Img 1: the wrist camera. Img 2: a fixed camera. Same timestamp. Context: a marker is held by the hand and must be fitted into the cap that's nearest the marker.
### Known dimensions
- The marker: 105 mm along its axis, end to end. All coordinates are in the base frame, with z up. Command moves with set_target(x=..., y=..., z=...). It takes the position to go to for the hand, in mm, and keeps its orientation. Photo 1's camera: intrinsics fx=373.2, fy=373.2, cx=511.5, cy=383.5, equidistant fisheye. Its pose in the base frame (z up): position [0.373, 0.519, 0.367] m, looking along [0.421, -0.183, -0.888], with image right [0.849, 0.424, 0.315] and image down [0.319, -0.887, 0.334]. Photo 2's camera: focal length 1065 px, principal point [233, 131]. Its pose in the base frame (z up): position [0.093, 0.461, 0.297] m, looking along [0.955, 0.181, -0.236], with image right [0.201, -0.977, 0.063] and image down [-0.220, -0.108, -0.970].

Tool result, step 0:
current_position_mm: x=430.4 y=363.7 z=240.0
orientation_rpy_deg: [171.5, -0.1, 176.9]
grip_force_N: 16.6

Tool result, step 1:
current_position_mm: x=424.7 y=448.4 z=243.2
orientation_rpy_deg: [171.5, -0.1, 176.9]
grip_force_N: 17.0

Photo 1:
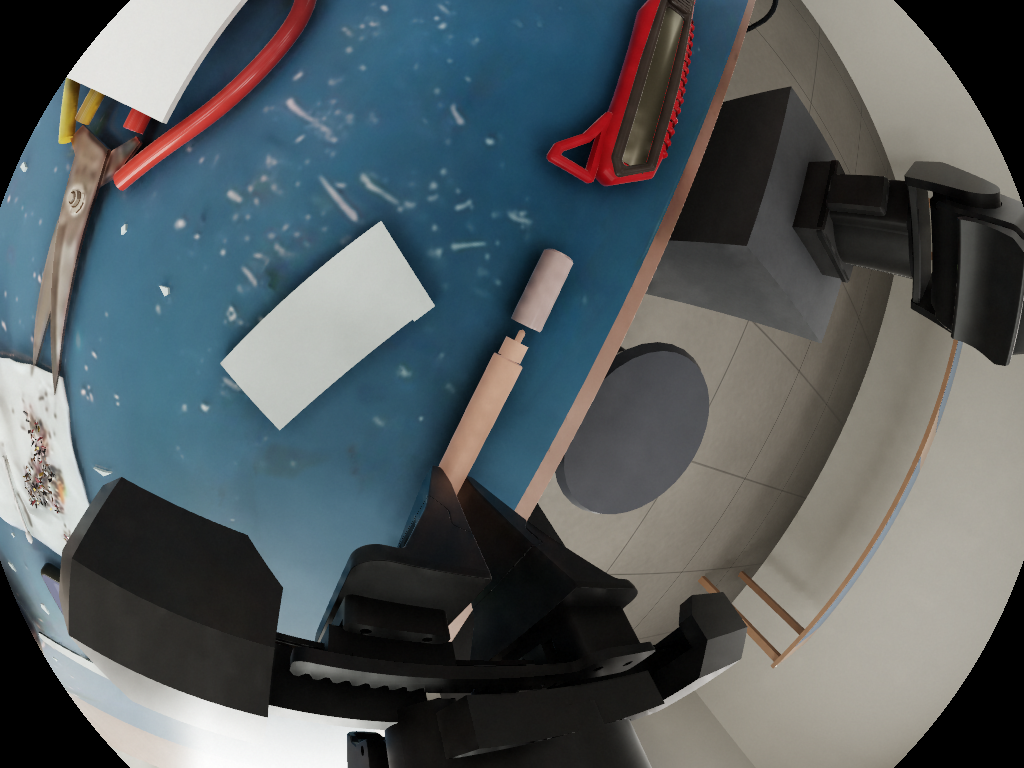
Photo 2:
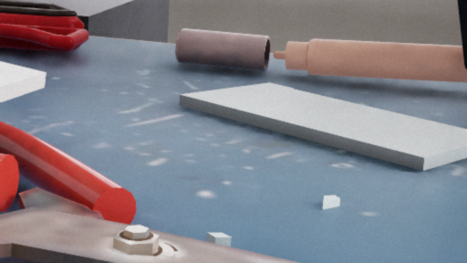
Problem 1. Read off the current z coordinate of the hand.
243.2 mm

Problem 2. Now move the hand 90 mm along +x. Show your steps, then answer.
Now at x=424.7 y=448.4 z=243.2
Move by x=90.0 y=0.0 z=0.0
x: 424.7 + 90.0 = 514.7
y: 448.4 + 0.0 = 448.4
z: 243.2 + 0.0 = 243.2
Answer: set_target(x=514.7, y=448.4, z=243.2)
